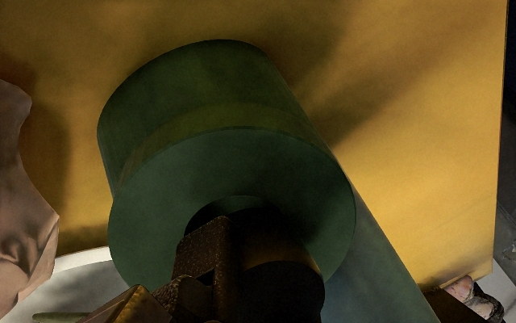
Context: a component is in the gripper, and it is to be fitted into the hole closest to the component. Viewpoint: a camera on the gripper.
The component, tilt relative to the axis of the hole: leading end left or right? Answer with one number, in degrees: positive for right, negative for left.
-7.3

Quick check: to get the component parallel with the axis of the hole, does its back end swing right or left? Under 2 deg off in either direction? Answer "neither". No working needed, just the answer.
left

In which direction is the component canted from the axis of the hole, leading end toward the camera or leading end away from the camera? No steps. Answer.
away

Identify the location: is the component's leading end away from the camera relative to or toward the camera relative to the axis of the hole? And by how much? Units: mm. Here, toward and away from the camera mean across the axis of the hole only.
away, 3.6 mm

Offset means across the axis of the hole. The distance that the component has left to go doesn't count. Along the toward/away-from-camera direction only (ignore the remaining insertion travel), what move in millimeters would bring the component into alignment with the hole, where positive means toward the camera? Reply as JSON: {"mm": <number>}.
{"mm": 3.6}
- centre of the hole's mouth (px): [237, 239]
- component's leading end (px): [248, 252]
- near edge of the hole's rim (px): [229, 196]
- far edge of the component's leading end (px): [255, 290]
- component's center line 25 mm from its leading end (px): [268, 301]
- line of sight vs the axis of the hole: 41.0 deg
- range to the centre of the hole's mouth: 15.2 cm
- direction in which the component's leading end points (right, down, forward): [-0.26, -0.41, 0.87]
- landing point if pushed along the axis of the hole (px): [247, 245]
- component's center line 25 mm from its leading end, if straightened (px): [259, 308]
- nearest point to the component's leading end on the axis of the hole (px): [238, 246]
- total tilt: 8.2 deg
